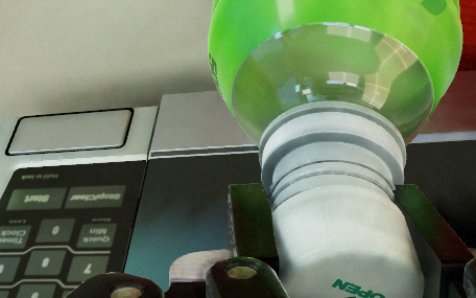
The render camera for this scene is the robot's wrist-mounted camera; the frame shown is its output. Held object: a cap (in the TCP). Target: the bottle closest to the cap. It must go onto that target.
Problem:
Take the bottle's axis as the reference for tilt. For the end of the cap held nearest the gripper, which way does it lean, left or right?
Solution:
right
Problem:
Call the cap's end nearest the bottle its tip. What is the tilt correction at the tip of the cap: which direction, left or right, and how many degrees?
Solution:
Right, 8.8°
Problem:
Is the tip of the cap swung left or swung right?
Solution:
It's swung left.
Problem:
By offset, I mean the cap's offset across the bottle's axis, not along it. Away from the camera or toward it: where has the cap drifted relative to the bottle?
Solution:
Toward it
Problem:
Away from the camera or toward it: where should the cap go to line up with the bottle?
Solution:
Away from it
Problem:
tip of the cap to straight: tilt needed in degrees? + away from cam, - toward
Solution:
-7.2°
